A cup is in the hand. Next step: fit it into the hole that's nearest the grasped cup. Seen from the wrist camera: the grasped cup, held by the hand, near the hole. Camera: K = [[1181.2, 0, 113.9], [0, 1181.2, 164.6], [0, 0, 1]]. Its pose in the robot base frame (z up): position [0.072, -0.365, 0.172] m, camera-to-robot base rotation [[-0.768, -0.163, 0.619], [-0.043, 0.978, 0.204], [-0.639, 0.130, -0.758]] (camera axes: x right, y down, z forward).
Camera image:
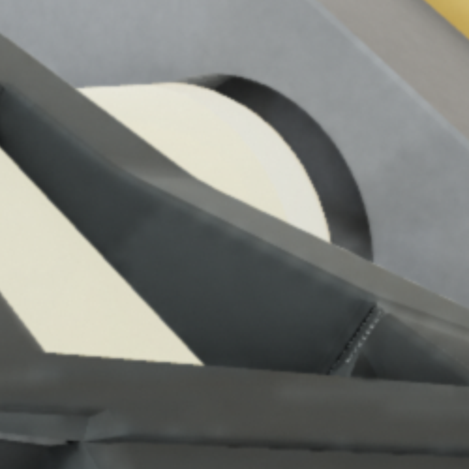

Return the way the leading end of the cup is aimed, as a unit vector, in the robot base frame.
[-0.05, -0.01, -1.00]
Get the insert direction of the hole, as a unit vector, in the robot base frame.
[0.00, 0.00, -1.00]
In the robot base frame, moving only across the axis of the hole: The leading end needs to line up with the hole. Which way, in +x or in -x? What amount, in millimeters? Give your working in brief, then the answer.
Move down in the image ≈ 0.0 mm, along [-0.44, 0.90, 0.00]
Move away from the camera ≈ 2.8 mm, along [0.90, 0.44, 0.00]
x: 0.0 × -0.44 + 2.8 × 0.9 = 2.5 mm
=> 2.5 mm +x
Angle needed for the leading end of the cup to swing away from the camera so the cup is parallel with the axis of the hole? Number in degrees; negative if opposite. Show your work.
Leading end at (194, 251)
30 mm back along its center line: (39, 298)
If it were straight, that would be at (48, 298)
The difference has a component of 8.2 px away from the camera
At about 5.81 px/mm, that's 8.2 / 5.81 = 1.4 mm
Its rear end leans asin(1.4 / 30) = 3° that way, so its leading end points towards the camera
=> 3
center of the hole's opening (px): (218, 243)
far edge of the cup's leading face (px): (84, 286)
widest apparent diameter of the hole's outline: 342 px
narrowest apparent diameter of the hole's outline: 274 px
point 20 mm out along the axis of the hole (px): (134, 270)
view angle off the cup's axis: 41°
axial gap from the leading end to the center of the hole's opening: 9.8 mm
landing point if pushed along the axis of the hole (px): (233, 239)
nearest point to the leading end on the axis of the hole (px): (179, 256)
